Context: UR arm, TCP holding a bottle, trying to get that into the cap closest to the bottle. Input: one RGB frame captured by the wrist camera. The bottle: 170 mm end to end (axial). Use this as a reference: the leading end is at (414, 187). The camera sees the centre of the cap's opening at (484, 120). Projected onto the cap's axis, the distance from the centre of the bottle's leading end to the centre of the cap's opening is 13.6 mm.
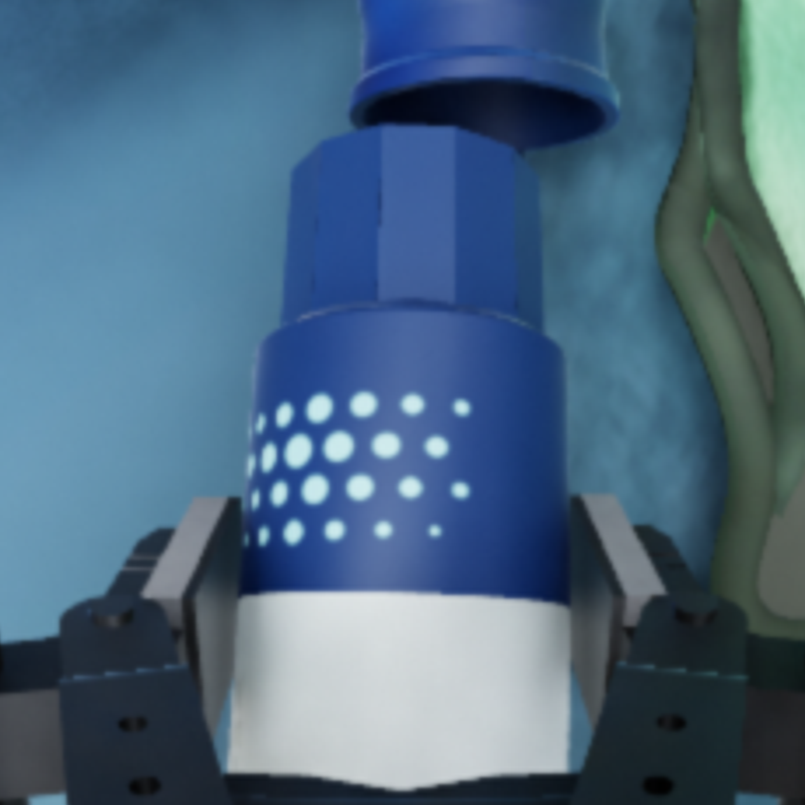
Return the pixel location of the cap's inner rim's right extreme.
(606, 122)
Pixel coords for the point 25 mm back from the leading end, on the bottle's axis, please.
(411, 327)
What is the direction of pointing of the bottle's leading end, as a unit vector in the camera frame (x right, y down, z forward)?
[0.04, -0.94, 0.33]
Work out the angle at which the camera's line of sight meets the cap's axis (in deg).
74
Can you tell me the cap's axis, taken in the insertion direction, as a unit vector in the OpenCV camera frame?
[0.01, -1.00, 0.07]
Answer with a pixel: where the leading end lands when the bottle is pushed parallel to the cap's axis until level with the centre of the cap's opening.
(415, 109)
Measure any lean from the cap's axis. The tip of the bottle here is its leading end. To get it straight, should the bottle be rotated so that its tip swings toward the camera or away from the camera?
Toward the camera
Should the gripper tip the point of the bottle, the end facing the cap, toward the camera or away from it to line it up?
Toward the camera
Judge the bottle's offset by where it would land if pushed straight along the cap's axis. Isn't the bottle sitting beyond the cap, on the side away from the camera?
No
